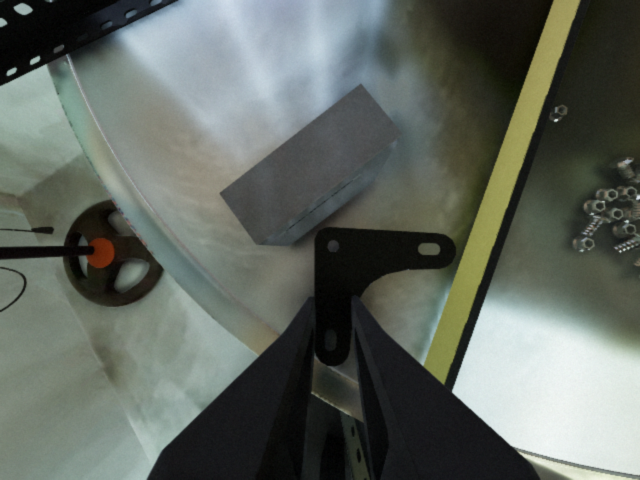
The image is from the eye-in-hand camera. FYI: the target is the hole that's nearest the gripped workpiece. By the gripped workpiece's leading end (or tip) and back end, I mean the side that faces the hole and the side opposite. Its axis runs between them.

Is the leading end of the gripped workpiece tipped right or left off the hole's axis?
Left
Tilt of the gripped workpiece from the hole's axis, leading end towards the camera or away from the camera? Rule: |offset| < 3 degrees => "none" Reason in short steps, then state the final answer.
If it were straight, the gripped workpiece would be seen about 84° from end-on
It's seen about 85° from end-on
Its back end leans 85 - 84 = 1° away from the camera, so its leading end points towards the camera
Answer: none
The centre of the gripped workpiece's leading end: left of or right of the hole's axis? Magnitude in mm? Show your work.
Leading end at (318,230), hole at (319,205)
Gap along the axis ≈ 10.9 mm
Pushed straight in, it lands at (306,214)
Its miss has a component of 15.7 px left
Scale that way ≈ 1.84 px/mm
Offset = 15.7 / 1.84 = 8.5 mm
Answer: Left, 8.5 mm
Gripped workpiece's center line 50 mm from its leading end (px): (383,299)
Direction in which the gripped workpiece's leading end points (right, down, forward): [-0.68, -0.73, 0.05]
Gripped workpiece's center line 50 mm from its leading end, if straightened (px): (375,306)
